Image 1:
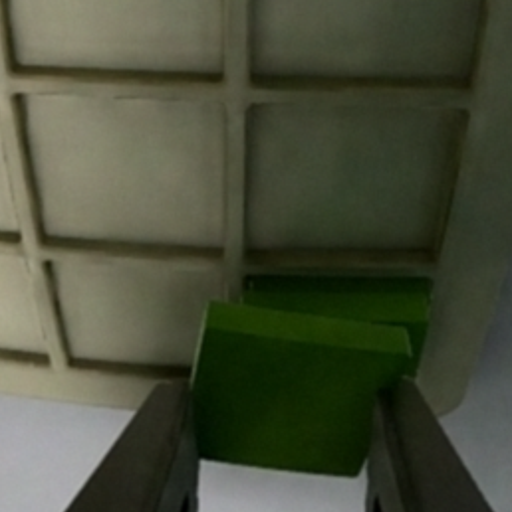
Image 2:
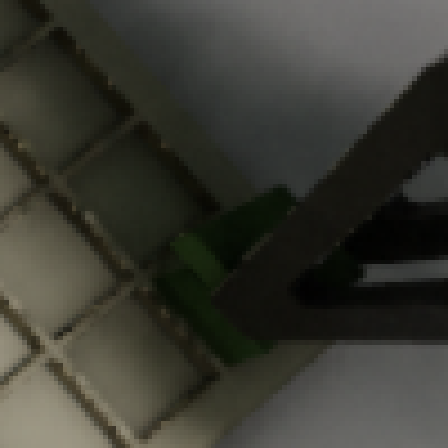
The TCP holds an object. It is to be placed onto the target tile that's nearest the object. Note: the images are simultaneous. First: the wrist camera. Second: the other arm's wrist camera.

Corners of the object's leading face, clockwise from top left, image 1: [207, 298], [407, 326], [355, 451], [180, 428]
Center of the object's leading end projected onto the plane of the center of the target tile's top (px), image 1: [288, 352]
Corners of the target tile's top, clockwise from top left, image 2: [186, 266], [262, 203], [342, 290], [266, 355]
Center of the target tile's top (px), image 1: [328, 377]

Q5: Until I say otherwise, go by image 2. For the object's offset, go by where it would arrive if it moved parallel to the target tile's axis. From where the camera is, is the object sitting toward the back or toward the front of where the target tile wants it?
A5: front

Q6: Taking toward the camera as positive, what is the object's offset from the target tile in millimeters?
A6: 7 mm

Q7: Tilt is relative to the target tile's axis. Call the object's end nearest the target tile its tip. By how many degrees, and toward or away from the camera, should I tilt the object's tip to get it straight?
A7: 2 degrees, toward the camera.

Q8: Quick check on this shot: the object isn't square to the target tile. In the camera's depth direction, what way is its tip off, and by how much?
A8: Away from the camera, 2°
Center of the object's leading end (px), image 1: [287, 383]

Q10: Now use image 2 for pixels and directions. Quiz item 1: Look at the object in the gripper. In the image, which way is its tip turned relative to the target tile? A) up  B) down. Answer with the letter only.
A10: B

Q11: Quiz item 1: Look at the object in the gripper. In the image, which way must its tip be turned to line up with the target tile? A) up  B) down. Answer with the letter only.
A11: A

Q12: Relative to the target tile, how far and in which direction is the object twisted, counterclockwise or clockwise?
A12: It's twisted 10° clockwise.

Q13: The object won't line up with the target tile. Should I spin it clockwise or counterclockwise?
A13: Spin it 10° counterclockwise.
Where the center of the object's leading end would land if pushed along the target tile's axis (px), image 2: [228, 273]
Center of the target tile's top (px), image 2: [264, 278]
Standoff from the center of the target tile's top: 5 mm
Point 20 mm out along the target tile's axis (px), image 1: [331, 499]
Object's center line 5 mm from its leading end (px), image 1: [288, 410]
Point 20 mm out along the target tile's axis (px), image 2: [371, 243]
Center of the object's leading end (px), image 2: [254, 264]

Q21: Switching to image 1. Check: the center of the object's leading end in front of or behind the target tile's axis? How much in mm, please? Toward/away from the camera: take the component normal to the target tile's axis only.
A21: 6 mm in front

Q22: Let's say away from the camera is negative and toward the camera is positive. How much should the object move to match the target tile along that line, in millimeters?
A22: -6 mm
